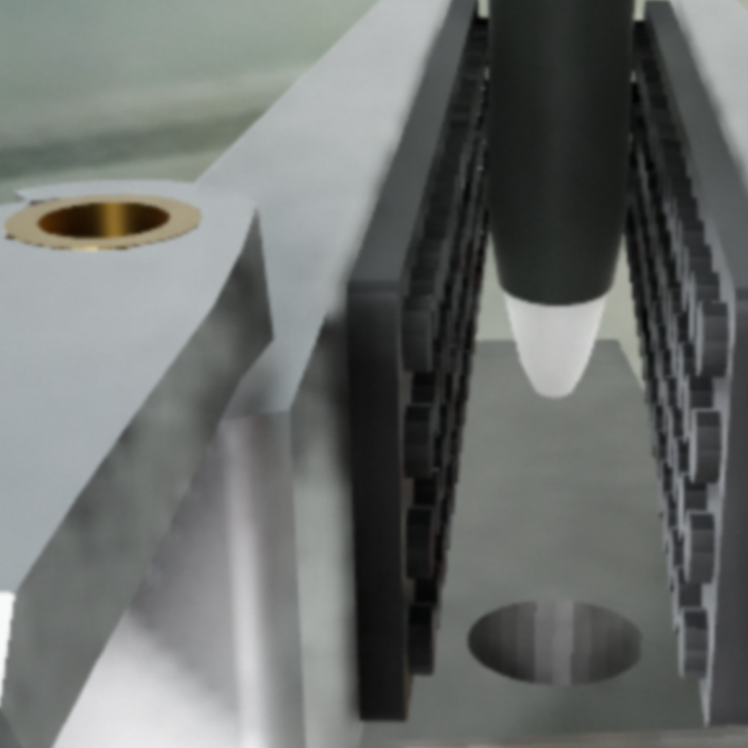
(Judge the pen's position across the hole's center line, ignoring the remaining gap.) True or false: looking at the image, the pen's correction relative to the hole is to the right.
True

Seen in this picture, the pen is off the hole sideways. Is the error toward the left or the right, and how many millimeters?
Toward the left, 1.0 mm

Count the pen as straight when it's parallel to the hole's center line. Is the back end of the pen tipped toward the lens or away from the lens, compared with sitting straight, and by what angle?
Toward the lens, 9°

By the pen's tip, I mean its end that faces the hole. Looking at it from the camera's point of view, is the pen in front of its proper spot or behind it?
front

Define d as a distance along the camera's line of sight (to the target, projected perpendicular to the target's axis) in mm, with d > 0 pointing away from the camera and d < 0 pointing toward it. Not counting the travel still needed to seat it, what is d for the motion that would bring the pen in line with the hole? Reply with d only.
1.8

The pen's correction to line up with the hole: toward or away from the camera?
Away
